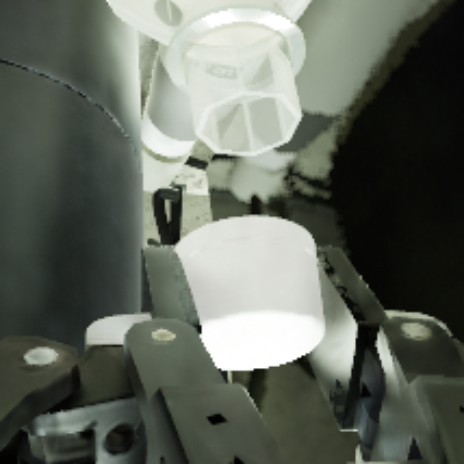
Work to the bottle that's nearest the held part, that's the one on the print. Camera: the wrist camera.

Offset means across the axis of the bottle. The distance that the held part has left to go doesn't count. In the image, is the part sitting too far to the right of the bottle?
No
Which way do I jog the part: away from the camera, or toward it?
toward
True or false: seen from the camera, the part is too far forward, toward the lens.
False
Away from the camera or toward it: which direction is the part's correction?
Toward the camera.
